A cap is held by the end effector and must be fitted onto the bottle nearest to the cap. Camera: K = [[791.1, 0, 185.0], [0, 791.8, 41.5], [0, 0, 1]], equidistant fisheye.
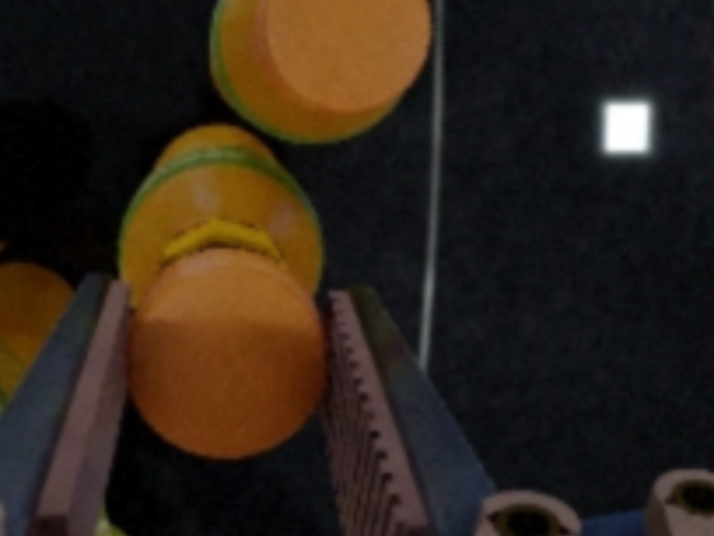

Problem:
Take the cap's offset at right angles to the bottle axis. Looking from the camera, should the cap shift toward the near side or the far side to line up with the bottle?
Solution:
Near side
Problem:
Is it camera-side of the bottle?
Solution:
No.
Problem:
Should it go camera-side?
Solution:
Yes.
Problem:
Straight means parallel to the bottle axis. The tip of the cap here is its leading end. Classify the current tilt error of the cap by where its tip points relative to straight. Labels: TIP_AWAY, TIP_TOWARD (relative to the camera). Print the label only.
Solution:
TIP_AWAY
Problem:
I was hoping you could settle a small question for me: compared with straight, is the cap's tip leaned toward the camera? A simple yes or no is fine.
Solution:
No
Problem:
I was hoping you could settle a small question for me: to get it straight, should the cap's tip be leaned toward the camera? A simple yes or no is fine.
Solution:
Yes
